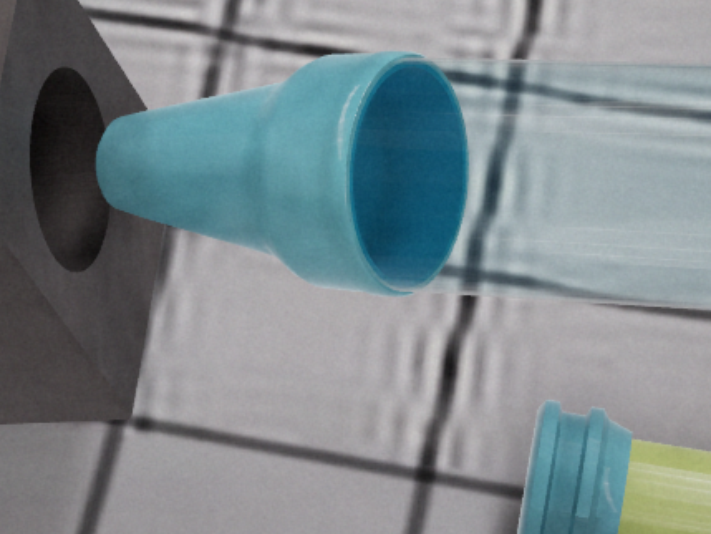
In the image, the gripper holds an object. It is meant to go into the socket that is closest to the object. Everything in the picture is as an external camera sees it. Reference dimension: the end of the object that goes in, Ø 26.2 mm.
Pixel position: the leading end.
(118, 162)
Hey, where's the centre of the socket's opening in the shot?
(71, 169)
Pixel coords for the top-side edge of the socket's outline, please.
(64, 66)
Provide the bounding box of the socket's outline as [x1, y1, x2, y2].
[29, 67, 111, 272]
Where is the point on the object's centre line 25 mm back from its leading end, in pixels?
(273, 169)
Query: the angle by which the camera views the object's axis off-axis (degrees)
55
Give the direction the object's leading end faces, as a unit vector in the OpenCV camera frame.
[-0.82, -0.07, 0.56]
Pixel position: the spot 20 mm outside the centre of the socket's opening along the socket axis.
(211, 160)
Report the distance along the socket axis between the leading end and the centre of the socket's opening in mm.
4.0 mm
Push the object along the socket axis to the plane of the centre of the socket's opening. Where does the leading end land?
(90, 164)
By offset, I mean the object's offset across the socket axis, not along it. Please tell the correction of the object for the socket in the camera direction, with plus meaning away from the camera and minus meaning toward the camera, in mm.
-6.7 mm
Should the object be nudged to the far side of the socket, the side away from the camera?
No
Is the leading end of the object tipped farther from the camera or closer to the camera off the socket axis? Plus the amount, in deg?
13° farther
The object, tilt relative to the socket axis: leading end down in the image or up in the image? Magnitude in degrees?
5° up
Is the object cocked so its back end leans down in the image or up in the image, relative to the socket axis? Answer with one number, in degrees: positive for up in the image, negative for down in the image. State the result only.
-5
